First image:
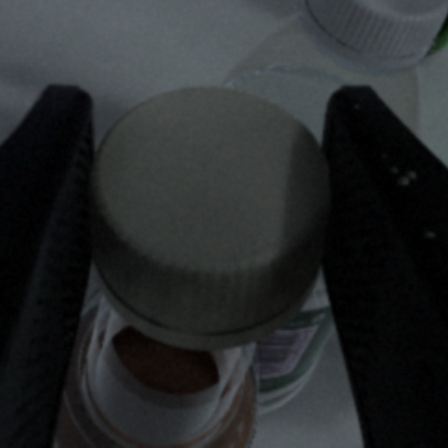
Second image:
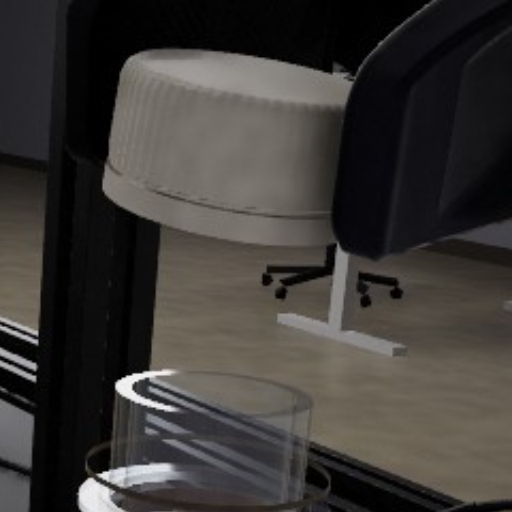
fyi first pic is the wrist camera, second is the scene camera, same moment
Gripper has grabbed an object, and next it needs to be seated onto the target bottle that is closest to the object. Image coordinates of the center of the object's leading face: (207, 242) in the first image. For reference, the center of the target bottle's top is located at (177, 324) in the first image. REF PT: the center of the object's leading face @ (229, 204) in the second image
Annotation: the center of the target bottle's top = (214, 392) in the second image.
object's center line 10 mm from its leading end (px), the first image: (209, 196)
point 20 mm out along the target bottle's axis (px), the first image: (201, 258)
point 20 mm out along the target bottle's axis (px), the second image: (228, 236)
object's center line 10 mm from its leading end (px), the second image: (244, 124)
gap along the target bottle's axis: 24 mm
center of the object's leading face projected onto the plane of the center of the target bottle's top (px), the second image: (212, 392)
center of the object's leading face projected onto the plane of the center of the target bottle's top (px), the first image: (178, 323)
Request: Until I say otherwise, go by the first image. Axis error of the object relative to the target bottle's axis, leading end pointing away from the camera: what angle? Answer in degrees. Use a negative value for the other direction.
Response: -2
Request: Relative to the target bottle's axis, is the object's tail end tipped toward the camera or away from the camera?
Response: away
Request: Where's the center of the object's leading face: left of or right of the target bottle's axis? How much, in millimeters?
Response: 0 mm
